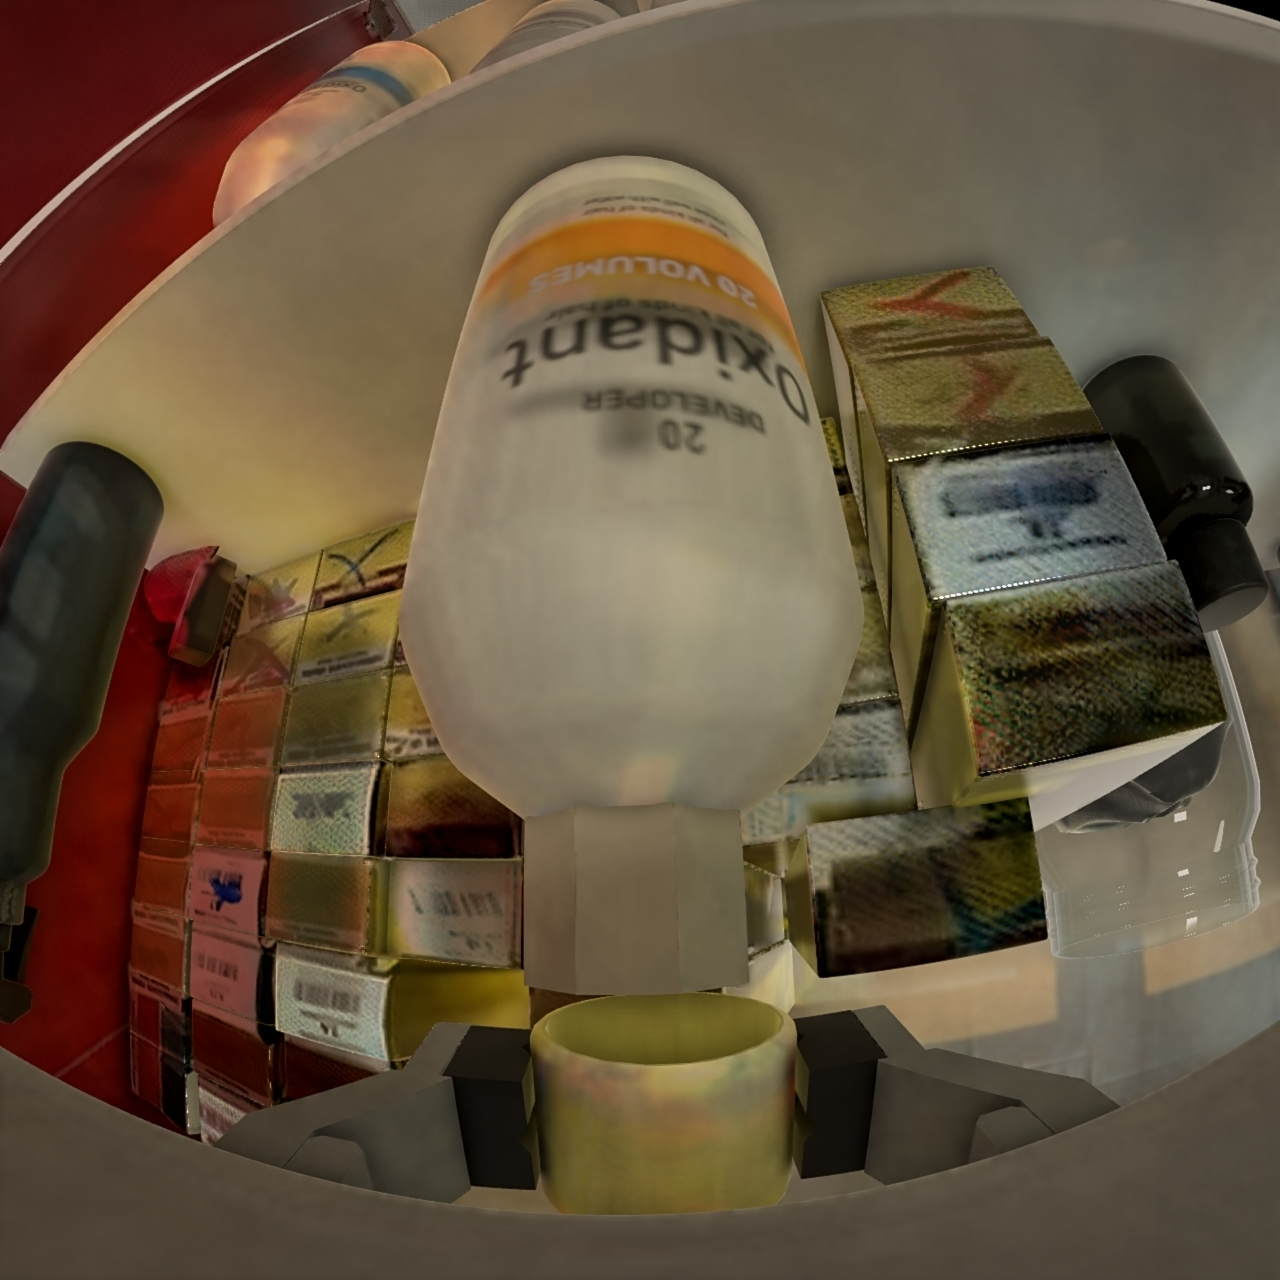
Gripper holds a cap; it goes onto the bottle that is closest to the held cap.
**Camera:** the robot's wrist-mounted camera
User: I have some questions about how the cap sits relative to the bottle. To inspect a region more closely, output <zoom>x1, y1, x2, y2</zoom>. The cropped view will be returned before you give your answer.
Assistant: <zoom>440, 870, 850, 1280</zoom>
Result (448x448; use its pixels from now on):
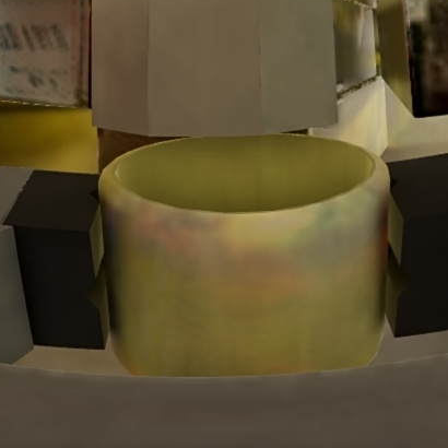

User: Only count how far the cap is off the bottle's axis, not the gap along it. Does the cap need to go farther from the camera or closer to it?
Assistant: Closer to the camera, by 3 mm.

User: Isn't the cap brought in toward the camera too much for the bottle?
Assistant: No

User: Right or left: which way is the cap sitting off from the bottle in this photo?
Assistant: right

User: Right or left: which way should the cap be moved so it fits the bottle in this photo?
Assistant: left

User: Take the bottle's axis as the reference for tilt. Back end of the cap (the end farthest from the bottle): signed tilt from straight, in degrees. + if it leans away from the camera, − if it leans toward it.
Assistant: 9°

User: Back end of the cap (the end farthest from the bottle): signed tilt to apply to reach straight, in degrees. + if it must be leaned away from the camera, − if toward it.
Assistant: -9°

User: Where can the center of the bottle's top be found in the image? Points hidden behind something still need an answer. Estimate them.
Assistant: [217, 123]

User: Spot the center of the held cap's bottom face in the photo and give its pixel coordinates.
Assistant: [243, 166]

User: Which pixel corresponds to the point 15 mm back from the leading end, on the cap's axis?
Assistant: [246, 274]

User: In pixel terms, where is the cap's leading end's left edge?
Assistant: [99, 166]

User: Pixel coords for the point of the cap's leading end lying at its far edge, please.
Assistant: [240, 130]

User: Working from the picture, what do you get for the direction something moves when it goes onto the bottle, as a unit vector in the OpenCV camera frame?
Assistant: [-0.02, -0.90, 0.43]

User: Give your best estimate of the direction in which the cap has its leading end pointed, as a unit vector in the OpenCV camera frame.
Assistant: [-0.03, -0.96, 0.28]

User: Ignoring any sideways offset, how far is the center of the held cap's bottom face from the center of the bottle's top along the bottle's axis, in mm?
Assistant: 6 mm

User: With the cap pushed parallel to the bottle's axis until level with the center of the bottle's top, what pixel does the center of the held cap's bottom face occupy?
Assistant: [242, 120]

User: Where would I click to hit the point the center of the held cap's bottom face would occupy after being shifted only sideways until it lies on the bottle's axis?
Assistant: [218, 171]
